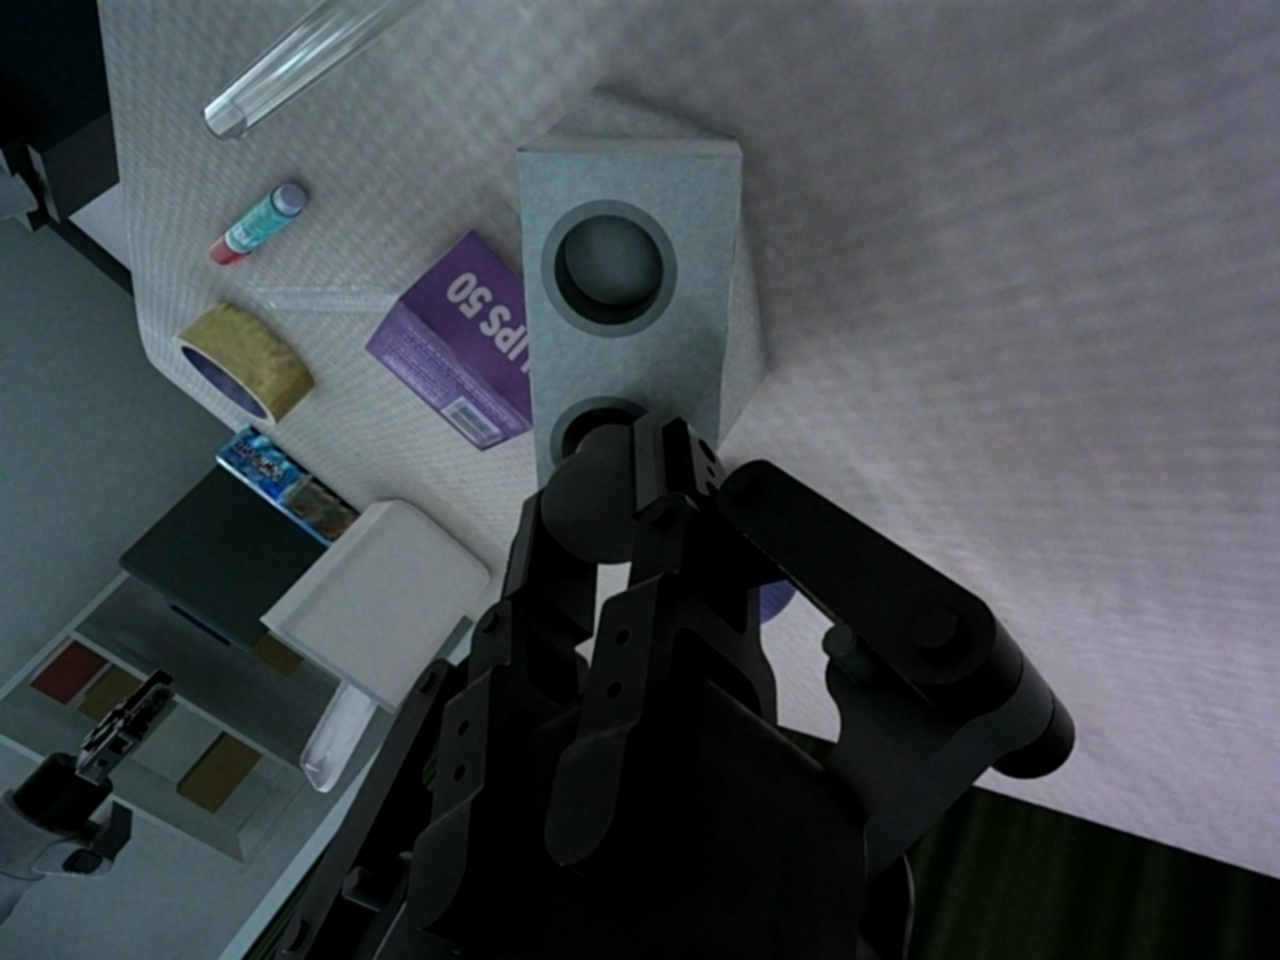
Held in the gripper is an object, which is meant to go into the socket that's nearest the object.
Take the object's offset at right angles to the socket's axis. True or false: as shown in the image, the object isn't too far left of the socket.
True

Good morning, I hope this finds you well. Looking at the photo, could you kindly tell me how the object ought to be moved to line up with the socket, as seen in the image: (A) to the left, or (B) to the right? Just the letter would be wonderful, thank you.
A

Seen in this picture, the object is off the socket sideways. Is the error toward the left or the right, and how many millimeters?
Toward the right, 2 mm
